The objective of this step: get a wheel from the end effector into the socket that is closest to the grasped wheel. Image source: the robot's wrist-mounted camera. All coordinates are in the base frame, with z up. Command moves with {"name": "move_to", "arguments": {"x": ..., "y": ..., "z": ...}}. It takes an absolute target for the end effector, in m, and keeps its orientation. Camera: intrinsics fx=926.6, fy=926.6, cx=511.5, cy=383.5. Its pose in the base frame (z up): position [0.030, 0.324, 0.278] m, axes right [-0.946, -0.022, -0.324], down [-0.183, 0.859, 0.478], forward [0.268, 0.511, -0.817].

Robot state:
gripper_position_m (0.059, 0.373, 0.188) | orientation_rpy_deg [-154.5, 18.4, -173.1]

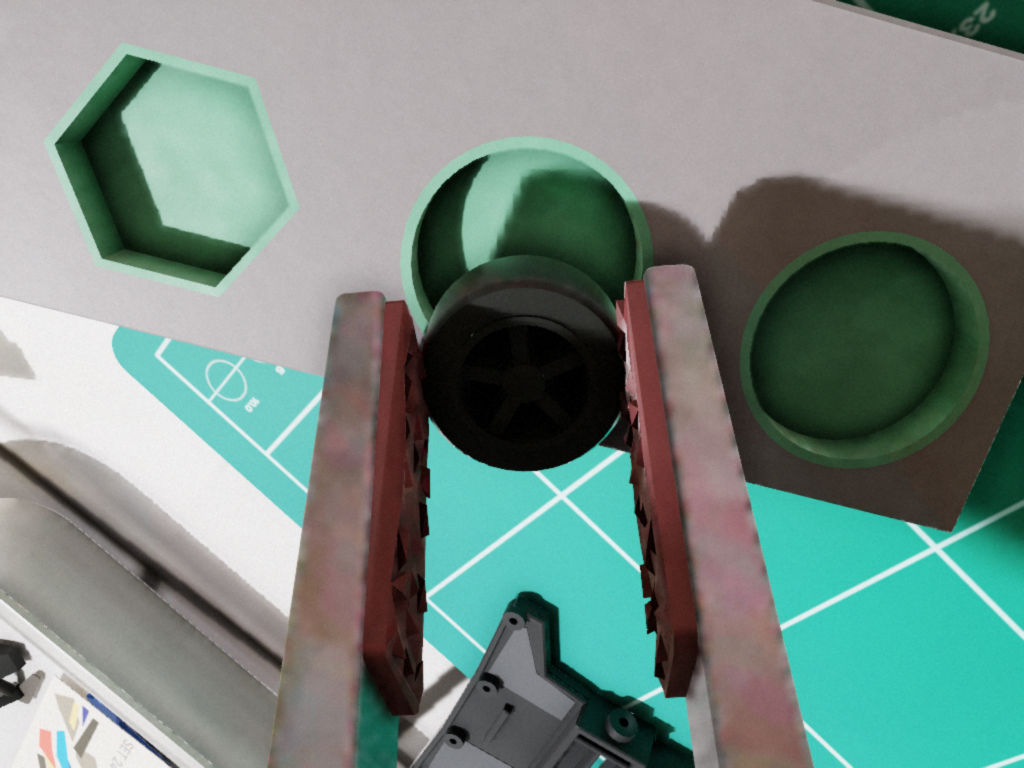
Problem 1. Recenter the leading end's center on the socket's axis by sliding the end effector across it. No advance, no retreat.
{"name": "move_to", "arguments": {"x": 0.060, "y": 0.364, "z": 0.186}}
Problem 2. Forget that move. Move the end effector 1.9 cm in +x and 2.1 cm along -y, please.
{"name": "move_to", "arguments": {"x": 0.078, "y": 0.352, "z": 0.188}}
